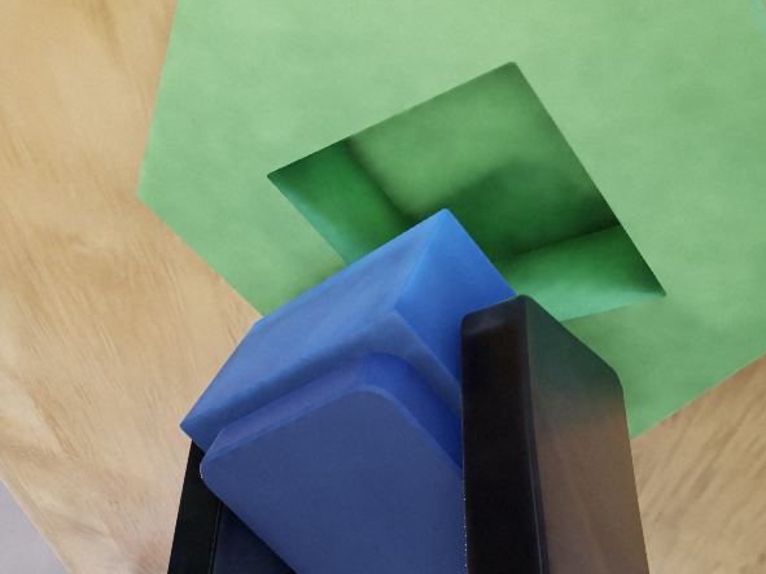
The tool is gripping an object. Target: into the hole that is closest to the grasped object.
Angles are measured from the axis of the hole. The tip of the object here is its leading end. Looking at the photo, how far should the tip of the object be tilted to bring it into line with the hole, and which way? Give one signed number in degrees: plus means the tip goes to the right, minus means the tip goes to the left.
-3°

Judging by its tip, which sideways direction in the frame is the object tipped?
Right

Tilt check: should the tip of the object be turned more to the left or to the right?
left

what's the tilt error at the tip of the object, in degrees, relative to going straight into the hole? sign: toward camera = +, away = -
-13°

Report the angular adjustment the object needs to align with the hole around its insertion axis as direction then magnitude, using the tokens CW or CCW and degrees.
CW 7

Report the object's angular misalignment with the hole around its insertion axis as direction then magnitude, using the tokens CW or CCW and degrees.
CCW 7

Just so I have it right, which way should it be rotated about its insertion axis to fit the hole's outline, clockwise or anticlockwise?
Clockwise

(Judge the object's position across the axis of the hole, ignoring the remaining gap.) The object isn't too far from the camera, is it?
Yes, it is.

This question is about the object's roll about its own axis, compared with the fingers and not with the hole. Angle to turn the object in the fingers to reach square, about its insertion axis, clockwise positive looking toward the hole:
+7°

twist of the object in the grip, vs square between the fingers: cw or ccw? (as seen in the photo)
ccw
